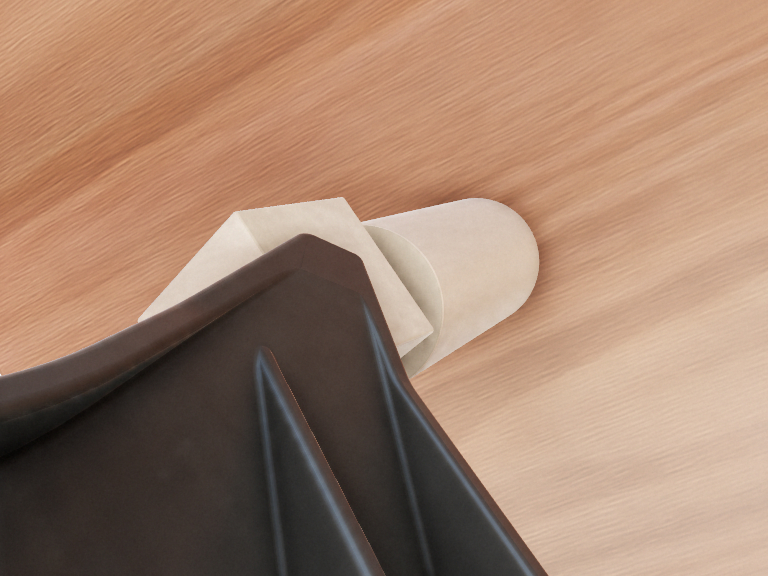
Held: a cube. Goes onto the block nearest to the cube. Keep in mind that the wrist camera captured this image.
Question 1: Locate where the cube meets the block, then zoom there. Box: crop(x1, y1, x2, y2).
crop(130, 60, 530, 460)
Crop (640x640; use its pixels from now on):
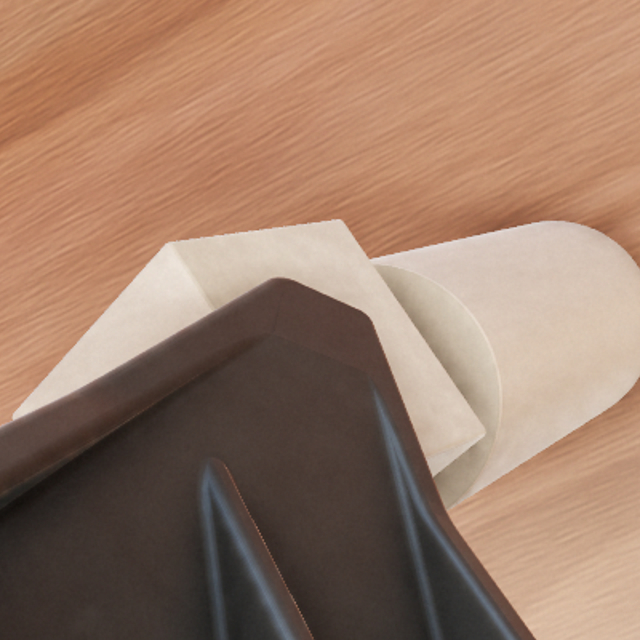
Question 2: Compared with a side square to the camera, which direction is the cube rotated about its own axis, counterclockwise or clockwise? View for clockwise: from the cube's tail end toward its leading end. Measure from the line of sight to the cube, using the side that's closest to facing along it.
counterclockwise
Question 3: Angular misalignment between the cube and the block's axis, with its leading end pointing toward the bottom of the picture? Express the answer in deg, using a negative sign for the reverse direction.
0
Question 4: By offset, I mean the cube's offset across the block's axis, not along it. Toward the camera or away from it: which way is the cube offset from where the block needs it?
Away
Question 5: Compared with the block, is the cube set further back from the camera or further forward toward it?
Further back
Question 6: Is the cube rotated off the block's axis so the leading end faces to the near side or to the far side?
near side
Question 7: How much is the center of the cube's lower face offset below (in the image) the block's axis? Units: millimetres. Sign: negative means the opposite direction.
-1
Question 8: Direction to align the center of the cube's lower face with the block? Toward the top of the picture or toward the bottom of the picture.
down
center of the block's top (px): x=369, y=398
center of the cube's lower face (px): x=329, y=399
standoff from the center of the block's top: 5 mm
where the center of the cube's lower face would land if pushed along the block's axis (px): x=345, y=394
